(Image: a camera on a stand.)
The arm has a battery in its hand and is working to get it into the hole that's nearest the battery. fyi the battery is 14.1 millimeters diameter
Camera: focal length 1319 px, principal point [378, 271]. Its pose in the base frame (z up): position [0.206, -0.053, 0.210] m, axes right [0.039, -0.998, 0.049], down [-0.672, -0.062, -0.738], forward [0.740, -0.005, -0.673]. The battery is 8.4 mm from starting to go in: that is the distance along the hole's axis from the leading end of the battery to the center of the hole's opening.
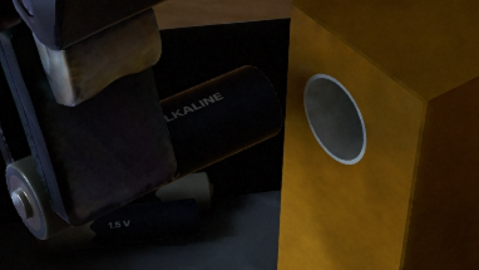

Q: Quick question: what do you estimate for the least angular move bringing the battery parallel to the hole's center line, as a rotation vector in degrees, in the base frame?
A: [1, 1, 3]
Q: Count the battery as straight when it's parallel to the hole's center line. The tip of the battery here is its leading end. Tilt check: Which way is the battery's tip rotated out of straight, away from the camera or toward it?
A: The tip is rotated 3° toward the camera.
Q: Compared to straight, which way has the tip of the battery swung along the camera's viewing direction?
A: Toward the camera
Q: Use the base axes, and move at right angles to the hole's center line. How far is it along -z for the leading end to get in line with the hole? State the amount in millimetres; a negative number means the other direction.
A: 2
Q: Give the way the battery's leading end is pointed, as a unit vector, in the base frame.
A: [0.66, -0.75, 0.03]
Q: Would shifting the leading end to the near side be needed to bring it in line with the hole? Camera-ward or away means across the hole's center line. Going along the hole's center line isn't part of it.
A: Yes
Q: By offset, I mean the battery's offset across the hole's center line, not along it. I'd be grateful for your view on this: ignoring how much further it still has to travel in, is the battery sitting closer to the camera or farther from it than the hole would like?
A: farther
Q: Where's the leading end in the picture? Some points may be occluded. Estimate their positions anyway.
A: [261, 100]
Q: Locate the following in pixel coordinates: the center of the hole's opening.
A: [334, 119]
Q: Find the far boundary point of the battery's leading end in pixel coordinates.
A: [246, 107]
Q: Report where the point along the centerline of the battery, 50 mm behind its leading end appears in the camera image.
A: [20, 204]
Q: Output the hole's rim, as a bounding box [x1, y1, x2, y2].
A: [306, 77, 363, 160]
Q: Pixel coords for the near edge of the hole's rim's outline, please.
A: [356, 110]
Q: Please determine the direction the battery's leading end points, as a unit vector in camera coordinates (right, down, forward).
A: [0.78, -0.42, 0.47]
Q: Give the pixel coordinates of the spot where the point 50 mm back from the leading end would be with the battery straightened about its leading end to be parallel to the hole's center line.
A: [26, 205]
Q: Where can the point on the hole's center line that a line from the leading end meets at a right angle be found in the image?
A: [299, 136]
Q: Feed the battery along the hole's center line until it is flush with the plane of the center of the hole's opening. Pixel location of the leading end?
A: [296, 84]
